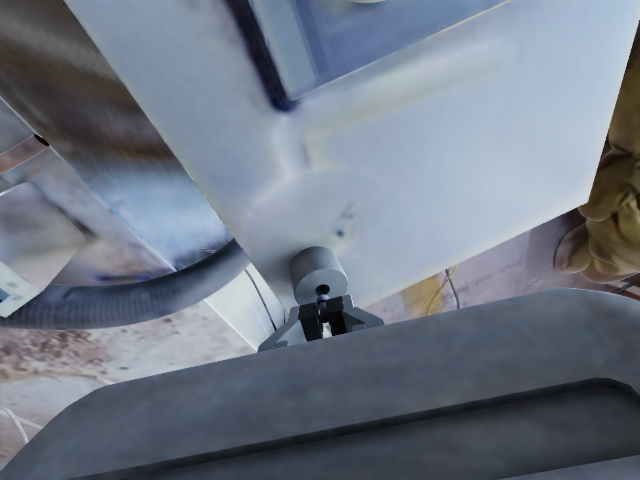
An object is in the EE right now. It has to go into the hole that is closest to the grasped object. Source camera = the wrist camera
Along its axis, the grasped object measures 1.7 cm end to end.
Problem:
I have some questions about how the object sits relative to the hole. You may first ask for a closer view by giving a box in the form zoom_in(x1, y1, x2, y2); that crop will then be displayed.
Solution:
zoom_in(280, 250, 380, 350)
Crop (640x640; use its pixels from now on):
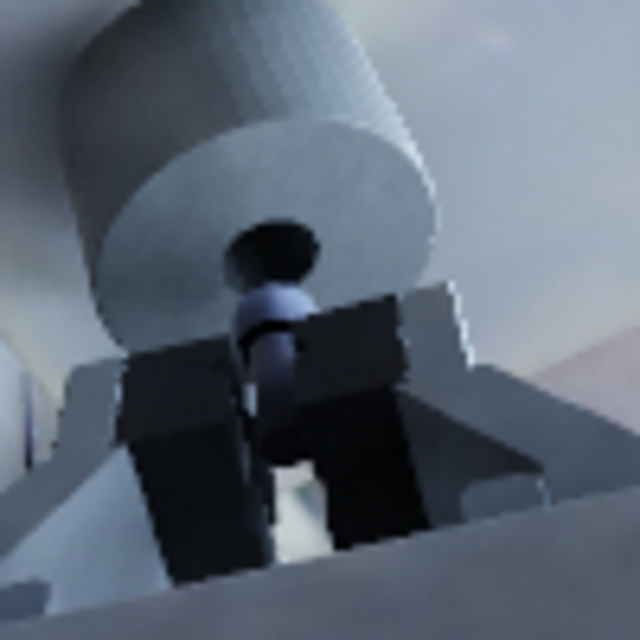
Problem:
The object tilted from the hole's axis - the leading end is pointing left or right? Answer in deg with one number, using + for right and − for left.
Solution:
9.9
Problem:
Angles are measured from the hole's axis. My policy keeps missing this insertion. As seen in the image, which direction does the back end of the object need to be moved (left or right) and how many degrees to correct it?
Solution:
Right, 9.9 degrees
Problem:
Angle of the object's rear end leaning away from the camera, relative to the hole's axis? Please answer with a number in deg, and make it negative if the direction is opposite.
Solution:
-8.7
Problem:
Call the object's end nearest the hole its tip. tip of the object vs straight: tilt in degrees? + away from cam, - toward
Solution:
+8.7°
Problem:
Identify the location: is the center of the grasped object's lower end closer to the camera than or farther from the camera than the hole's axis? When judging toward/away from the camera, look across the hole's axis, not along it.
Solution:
Farther
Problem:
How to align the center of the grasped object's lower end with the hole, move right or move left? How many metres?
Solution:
0.0015 m right
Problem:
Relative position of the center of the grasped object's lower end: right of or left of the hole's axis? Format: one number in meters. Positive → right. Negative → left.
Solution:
-0.0015
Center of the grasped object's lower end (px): (274, 318)
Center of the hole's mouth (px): (269, 259)
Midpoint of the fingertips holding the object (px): (283, 384)
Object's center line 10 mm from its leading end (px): (280, 391)
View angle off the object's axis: 39.5 deg
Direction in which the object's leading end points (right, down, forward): [-0.04, -0.45, 0.89]
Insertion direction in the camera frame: [-0.25, -0.52, 0.82]
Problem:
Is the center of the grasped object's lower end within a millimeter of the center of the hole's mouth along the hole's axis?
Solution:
No
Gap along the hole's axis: 0.0046 m
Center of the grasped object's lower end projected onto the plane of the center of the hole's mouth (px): (262, 284)
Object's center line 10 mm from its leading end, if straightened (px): (303, 397)
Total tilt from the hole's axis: 13.2 deg
